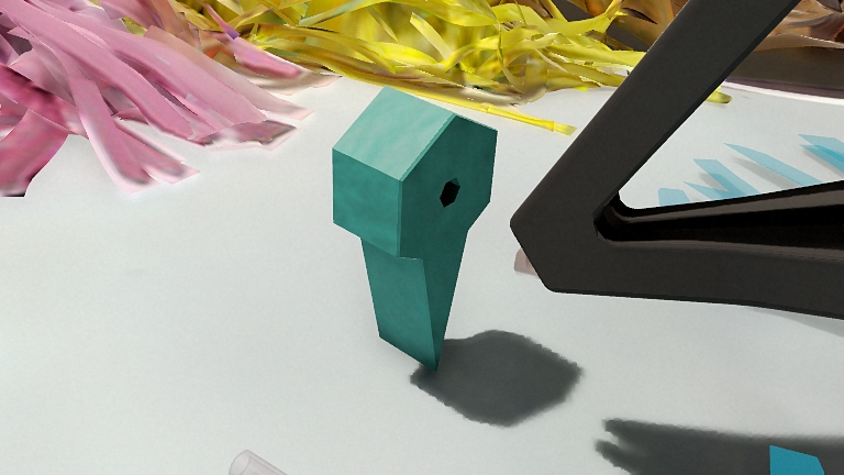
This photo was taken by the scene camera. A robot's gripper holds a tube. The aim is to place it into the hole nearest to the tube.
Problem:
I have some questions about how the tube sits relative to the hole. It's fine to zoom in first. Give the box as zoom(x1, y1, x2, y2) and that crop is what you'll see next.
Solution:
zoom(420, 170, 600, 350)
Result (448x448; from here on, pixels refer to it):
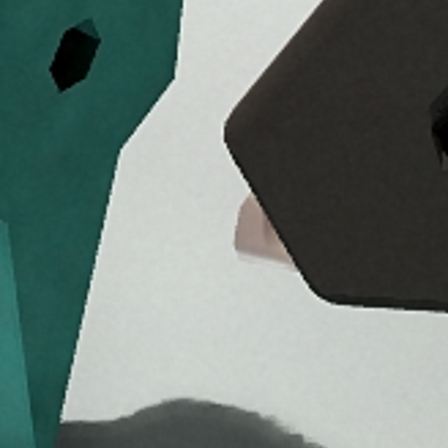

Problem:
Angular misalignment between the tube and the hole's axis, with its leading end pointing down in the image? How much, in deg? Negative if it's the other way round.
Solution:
15

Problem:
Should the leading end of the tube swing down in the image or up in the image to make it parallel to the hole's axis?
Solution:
Up

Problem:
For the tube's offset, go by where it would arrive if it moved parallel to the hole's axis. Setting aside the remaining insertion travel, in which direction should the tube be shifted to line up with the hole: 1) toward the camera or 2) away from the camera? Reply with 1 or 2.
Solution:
1

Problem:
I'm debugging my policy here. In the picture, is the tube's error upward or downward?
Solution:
Downward

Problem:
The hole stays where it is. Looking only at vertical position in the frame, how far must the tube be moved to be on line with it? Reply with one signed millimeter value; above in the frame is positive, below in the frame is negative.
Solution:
+5.6 mm

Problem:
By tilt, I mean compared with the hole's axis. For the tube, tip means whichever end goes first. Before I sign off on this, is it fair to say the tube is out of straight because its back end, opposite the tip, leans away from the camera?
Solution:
Yes
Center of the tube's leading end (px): [245, 225]
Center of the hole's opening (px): [75, 55]
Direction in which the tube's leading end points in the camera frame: [-0.90, -0.17, 0.41]

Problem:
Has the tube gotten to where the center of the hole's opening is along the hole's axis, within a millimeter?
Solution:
No
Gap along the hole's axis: 16.3 mm
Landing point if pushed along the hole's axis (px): [66, 135]
